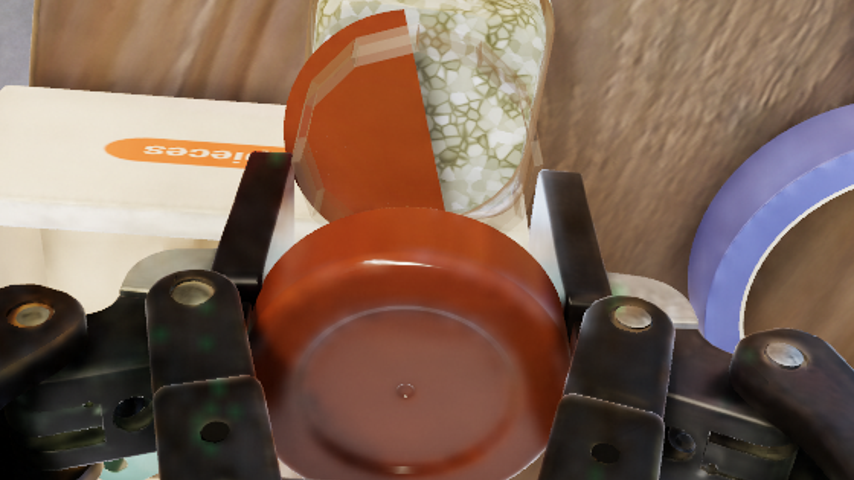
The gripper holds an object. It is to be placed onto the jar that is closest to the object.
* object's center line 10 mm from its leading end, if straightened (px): (405, 381)
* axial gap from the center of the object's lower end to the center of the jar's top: 24.4 mm
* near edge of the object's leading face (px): (415, 204)
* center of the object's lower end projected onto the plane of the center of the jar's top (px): (412, 250)

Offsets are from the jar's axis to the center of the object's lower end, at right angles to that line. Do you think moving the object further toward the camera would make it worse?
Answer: No

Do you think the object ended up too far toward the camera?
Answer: No
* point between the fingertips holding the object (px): (412, 204)
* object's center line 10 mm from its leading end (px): (406, 385)
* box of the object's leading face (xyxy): [251, 206, 565, 449]

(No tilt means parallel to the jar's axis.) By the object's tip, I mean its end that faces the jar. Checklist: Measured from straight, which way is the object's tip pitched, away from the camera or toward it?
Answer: The tip is pitched 3.7° toward the camera.

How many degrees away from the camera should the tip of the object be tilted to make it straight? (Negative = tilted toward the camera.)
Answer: 3.7°
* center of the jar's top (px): (416, 163)
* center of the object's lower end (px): (408, 337)

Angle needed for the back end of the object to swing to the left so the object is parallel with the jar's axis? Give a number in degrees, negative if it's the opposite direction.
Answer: +0.4
